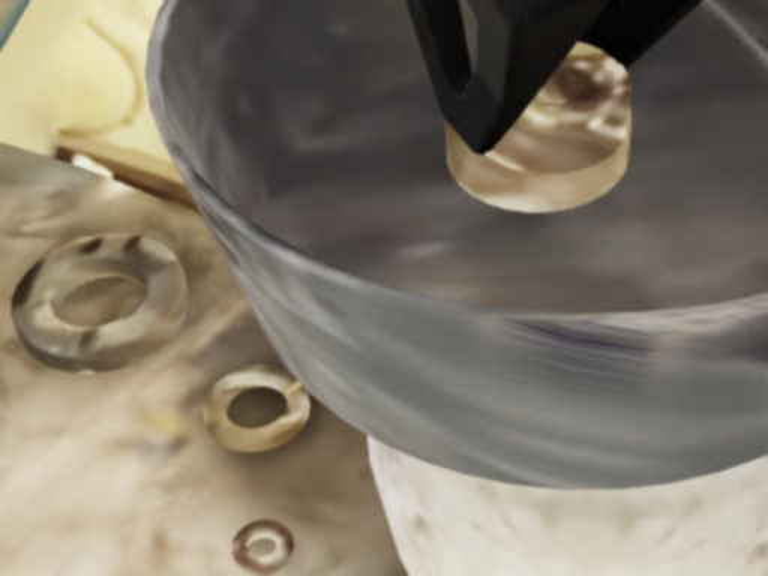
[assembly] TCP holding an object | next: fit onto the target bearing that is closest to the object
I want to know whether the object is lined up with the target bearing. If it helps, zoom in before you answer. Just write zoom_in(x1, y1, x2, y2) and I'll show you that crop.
zoom_in(370, 0, 730, 360)
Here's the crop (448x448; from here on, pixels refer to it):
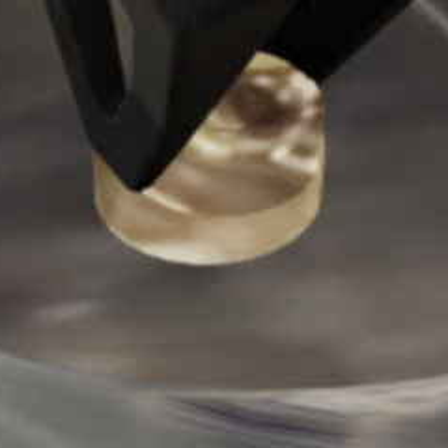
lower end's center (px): [220, 153]
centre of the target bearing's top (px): [207, 144]
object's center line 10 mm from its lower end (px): [221, 105]
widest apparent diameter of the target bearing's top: 232 px
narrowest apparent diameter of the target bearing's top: 139 px
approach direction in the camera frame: [0.08, 0.71, 0.70]
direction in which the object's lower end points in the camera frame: [0.06, 0.71, 0.70]
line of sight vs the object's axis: 52°
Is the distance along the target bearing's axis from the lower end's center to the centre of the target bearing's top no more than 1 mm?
yes
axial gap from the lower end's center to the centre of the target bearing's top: 0.5 mm
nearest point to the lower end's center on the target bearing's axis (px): [207, 142]
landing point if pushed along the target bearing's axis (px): [220, 155]
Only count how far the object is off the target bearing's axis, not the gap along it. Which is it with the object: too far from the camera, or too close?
Too close to the camera, 3.0 mm.
